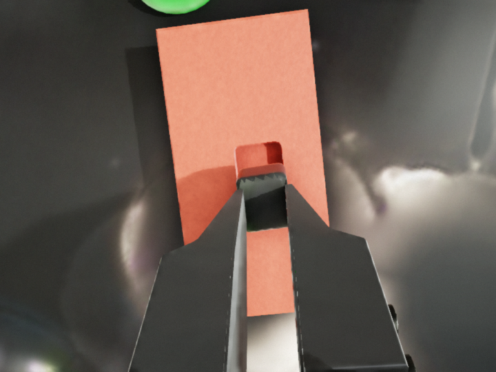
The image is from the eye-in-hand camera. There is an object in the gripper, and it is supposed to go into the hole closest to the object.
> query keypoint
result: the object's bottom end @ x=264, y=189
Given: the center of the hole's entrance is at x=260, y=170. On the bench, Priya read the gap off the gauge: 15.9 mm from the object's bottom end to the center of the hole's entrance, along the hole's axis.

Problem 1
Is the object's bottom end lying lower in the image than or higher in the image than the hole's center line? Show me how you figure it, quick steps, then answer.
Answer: Leading end at x=264, y=189, hole at x=260, y=170
Gap along the axis ≈ 15.9 mm
Pushed straight in, it lands at x=265, y=183
Its miss has a component of 12.4 px down in the image
Scale that way ≈ 3.42 px/mm
Offset = 12.4 / 3.42 = 3.6 mm
So: Lower
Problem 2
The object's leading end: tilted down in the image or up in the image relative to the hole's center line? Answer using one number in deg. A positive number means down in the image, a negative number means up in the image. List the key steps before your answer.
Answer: Leading end at x=264, y=189
10 mm back along its center line: x=264, y=203
If it were straight, that would be at x=264, y=195
The difference has a component of 8.6 px down in the image
At about 4.18 px/mm, that's 8.6 / 4.18 = 2.1 mm
Its rear end leans asin(2.1 / 10) = 12° that way, so its leading end points up in the image
So: -12
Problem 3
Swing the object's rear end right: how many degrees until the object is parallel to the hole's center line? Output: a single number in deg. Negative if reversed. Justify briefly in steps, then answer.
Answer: Leading end at x=264, y=189
10 mm back along its center line: x=264, y=203
If it were straight, that would be at x=264, y=195
The difference has a component of 0.4 px right
At about 4.22 px/mm, that's 0.4 / 4.22 = 0.1 mm
Its rear end leans asin(0.1 / 10) = 1° that way, so its leading end points left
So: -1
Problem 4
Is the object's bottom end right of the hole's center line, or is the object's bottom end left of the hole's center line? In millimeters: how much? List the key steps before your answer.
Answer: Leading end at x=264, y=189, hole at x=260, y=170
Gap along the axis ≈ 15.9 mm
Pushed straight in, it lands at x=265, y=183
Its miss has a component of 5.5 px right
Scale that way ≈ 3.43 px/mm
Offset = 5.5 / 3.43 = 1.6 mm
So: Right, 1.6 mm
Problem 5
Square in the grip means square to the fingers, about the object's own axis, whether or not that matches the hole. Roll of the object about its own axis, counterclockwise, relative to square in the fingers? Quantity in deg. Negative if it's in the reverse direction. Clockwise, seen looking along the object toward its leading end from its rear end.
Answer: 4
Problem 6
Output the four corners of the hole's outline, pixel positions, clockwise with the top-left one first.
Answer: x=232, y=146, x=281, y=140, x=287, y=195, x=239, y=200
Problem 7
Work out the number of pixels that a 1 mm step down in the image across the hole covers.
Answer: 3.4
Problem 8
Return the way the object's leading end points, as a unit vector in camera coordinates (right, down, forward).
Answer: [0.04, -0.31, 0.95]
